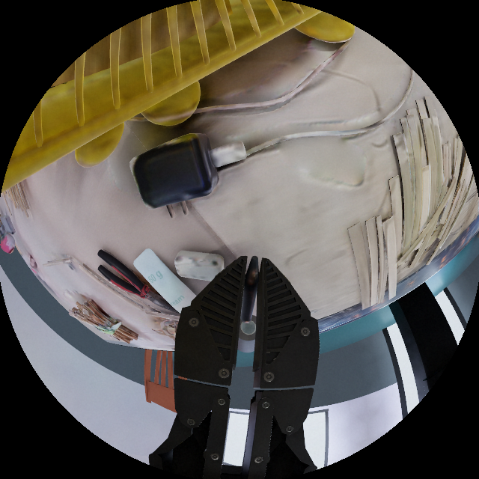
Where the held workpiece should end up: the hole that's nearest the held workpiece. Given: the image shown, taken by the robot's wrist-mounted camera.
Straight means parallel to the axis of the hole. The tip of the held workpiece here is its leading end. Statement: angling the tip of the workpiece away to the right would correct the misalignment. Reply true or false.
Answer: true

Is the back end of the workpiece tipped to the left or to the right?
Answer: right

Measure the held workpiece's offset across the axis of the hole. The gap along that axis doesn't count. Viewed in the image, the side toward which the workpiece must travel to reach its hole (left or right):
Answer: Right

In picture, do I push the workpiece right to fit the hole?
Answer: Yes
